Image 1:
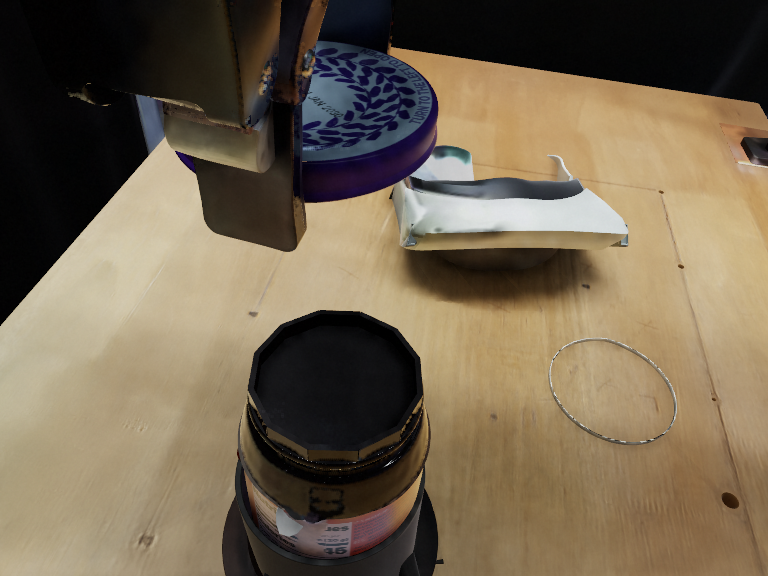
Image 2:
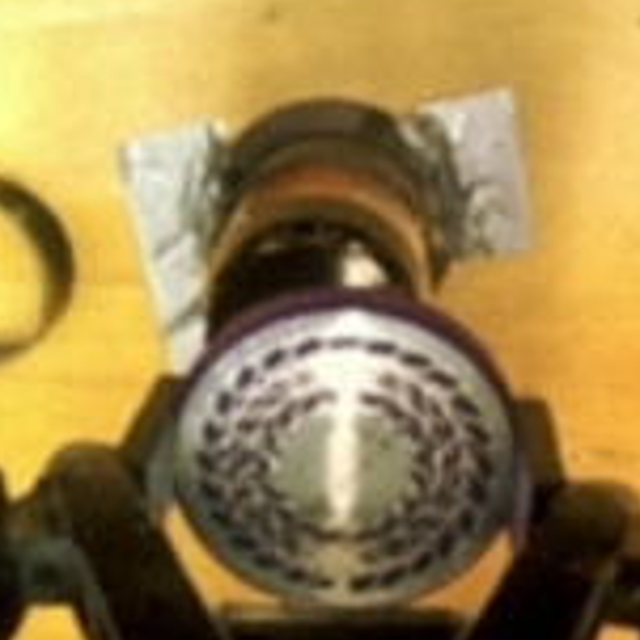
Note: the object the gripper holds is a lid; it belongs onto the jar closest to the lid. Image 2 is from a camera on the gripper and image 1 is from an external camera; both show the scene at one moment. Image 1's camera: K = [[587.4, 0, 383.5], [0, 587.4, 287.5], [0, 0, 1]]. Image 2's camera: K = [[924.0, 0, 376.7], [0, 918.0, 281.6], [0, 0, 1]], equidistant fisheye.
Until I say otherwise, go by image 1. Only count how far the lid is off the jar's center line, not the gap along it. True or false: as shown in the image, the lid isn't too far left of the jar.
False

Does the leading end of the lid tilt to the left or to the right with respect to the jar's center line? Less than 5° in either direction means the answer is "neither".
neither

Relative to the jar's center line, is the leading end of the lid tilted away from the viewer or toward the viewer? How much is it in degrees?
1° toward

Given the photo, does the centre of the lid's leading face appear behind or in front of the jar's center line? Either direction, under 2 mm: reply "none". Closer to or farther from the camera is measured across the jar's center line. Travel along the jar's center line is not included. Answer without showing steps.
Behind
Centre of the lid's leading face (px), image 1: (307, 126)
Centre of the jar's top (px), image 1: (336, 372)
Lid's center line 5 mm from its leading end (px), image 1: (306, 108)
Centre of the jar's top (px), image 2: (309, 344)
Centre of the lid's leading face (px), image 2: (345, 450)
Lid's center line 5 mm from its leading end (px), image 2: (344, 462)
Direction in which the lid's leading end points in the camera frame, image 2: [-0.01, -0.28, 0.96]
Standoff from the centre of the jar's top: 84.6 mm
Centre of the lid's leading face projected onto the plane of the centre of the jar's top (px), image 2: (352, 303)
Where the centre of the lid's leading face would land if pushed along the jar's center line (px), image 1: (311, 339)
